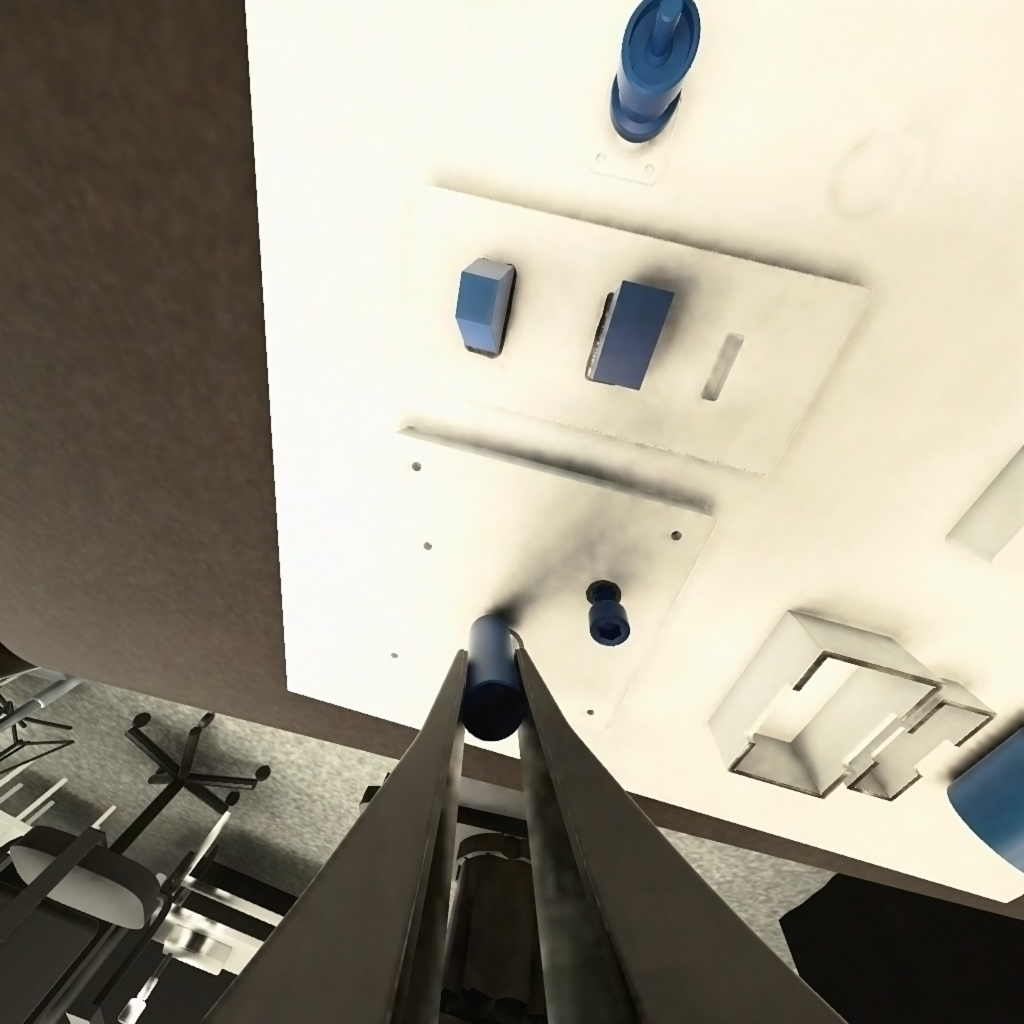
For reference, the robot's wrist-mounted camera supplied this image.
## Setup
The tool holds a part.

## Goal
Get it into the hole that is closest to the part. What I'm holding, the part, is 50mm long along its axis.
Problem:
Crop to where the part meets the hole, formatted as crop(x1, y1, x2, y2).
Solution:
crop(310, 530, 610, 830)
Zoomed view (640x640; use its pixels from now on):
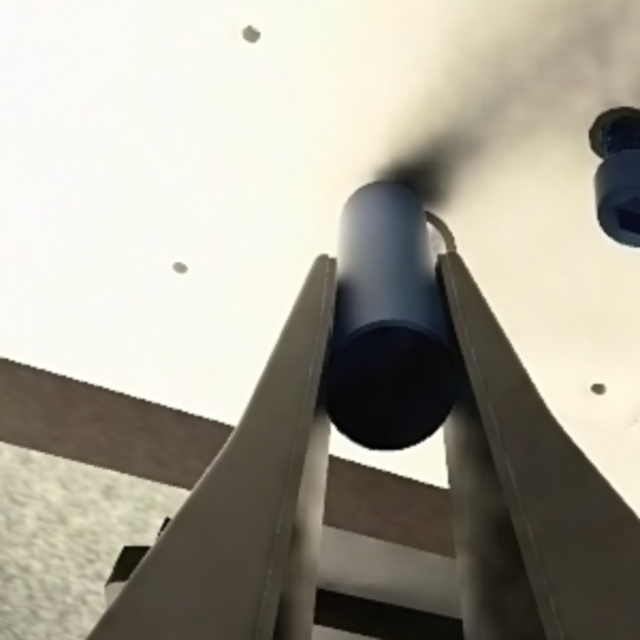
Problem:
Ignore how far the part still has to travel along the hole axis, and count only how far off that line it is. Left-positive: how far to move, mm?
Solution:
-4.8 mm
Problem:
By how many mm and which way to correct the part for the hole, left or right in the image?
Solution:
4.8 mm right
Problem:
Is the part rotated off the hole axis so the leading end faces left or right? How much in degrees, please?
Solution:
7.5° left
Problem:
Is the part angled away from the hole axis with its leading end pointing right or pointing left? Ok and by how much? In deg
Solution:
7.5° left
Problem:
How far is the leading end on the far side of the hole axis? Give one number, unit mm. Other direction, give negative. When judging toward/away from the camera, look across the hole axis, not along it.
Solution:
-9.6
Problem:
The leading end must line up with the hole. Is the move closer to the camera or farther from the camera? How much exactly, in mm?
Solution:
9.6 mm farther
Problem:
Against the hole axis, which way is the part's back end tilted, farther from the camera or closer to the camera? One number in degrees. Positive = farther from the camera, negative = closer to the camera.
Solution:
-23.4
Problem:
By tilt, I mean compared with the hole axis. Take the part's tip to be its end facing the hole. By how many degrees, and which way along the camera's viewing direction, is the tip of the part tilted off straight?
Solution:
23.4° away from the camera
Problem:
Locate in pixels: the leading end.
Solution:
(382, 222)
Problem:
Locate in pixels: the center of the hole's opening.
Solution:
(402, 247)
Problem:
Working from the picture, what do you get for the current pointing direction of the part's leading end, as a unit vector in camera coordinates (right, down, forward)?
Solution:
[-0.08, -0.04, 1.00]
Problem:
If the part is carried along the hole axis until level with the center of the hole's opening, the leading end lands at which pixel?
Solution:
(387, 203)
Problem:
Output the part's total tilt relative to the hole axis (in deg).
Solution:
24.5
